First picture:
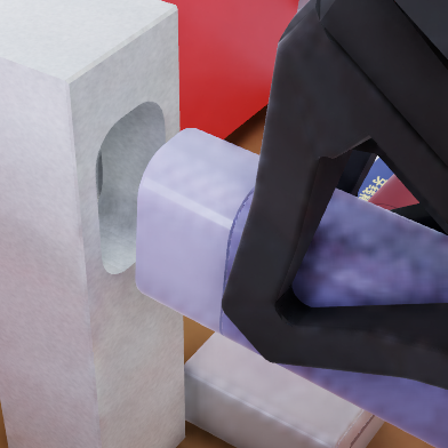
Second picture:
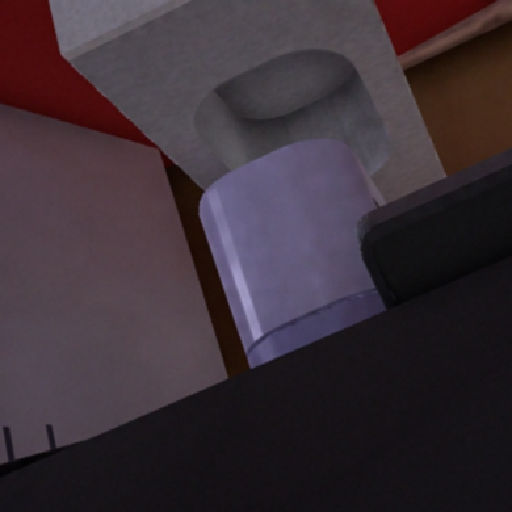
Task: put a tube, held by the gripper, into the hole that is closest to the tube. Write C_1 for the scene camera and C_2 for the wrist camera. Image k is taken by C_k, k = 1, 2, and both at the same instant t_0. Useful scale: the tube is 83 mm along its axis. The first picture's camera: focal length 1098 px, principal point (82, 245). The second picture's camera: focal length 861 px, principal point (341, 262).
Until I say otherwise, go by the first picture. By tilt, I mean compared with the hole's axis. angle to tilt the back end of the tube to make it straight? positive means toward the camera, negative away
+3.8°
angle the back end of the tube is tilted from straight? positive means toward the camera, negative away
-3.8°
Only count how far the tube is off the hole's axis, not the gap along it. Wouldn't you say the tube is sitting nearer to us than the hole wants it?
Yes
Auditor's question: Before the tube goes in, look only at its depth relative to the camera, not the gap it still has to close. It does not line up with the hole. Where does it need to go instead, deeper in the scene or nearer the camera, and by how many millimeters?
Deeper in the scene, 3 mm
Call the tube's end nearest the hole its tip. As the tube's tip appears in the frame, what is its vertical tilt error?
Tip tilted up
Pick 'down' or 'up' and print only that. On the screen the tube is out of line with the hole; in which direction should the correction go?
up
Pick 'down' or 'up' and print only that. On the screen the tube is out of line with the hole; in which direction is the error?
down
